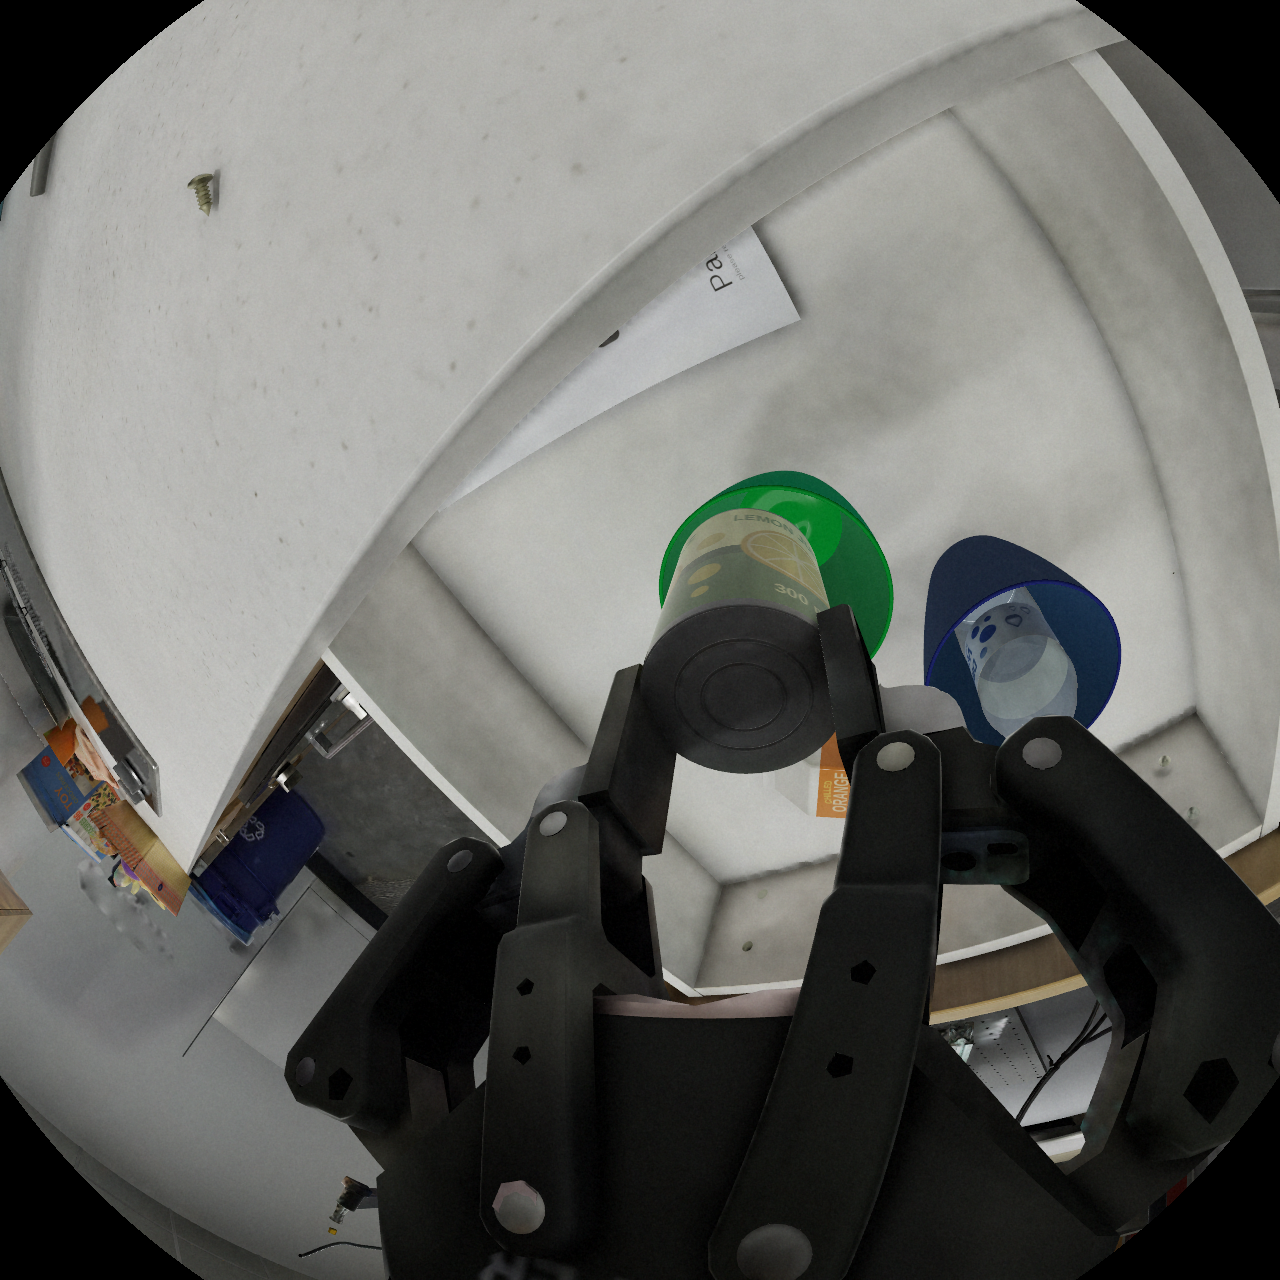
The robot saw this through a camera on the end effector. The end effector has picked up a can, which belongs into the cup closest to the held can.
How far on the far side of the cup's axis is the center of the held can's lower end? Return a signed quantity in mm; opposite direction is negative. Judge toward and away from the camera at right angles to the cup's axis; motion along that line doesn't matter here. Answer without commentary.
-11.0
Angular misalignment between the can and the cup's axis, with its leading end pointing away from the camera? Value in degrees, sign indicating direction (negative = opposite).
+1
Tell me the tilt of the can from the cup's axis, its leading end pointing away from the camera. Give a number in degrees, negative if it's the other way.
+1
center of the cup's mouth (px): (773, 603)
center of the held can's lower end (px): (747, 574)
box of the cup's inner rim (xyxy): [662, 490, 889, 697]
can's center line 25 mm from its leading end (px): (746, 613)
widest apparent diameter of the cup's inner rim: 228 px
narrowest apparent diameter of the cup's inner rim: 204 px
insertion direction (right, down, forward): [0.31, -0.51, 0.80]
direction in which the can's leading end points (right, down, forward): [0.19, -0.52, 0.84]
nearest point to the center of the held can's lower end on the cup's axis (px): (771, 613)
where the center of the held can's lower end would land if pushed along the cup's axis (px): (750, 564)
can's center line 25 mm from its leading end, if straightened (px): (734, 612)
